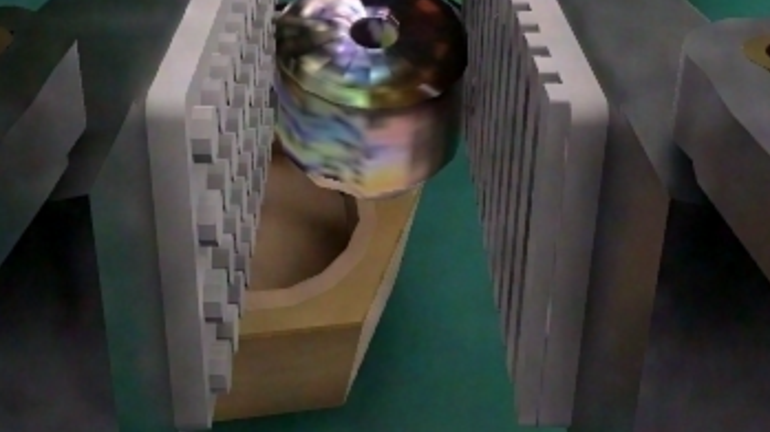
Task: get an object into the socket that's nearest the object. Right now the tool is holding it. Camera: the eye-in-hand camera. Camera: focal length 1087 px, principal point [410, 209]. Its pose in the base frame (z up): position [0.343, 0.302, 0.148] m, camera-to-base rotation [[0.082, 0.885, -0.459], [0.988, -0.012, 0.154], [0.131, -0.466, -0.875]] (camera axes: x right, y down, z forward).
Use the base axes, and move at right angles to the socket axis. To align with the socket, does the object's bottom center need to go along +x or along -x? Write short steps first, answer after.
Move right ≈ -11.8 mm, along [0.12, 0.99, 0.00]
Move farther from the camera ≈ 4.6 mm, along [-0.99, 0.12, 0.00]
x: -11.8 × 0.12 + 4.6 × -0.99 = -6.0 mm
Final answer: -x
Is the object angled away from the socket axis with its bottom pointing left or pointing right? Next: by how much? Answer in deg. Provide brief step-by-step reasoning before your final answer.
Bottom at [367, 154]
10 mm back along its center line: [371, 84]
If it were straight, that would be at [377, 101]
The difference has a component of 7.6 px left
At about 10.31 px/mm, that's 7.6 / 10.31 = 0.7 mm
Its rear end leans asin(0.7 / 10) = 4° that way, so its bottom points right
Final answer: right, 4 degrees
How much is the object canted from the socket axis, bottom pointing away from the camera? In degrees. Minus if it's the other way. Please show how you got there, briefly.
If it were straight, the object would be seen about 31° from end-on
It's seen about 43° from end-on
Its rear end leans 43 - 31 = 12° farther from the camera, so its bottom points closer to the camera
Final answer: -12
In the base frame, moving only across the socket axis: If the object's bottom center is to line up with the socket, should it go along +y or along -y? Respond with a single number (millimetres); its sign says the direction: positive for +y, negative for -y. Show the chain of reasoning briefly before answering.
Move right ≈ -11.8 mm, along [0.12, 0.99, 0.00]
Move farther from the camera ≈ 4.6 mm, along [-0.99, 0.12, 0.00]
y: -11.8 × 0.99 + 4.6 × 0.12 = -11.1 mm
Final answer: -11.1
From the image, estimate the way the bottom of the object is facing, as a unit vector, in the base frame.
[0.22, 0.05, -0.98]
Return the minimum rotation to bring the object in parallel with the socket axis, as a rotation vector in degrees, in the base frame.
[-3, 13, 0]
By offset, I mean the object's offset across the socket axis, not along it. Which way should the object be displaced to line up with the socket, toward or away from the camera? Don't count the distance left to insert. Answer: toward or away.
away
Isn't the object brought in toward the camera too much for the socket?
Yes
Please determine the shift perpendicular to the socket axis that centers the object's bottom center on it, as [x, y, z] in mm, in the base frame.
[-6.0, -11.1, 0.0]
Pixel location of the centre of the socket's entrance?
[258, 197]
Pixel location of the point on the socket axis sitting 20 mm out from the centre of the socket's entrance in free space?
[259, 107]
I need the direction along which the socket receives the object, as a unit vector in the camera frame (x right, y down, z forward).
[-0.13, 0.47, 0.88]
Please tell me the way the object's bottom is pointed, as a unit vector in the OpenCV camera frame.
[-0.06, 0.65, 0.76]
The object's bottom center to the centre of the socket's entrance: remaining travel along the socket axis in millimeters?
20.3 mm
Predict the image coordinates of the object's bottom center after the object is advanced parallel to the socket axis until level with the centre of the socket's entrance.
[351, 240]
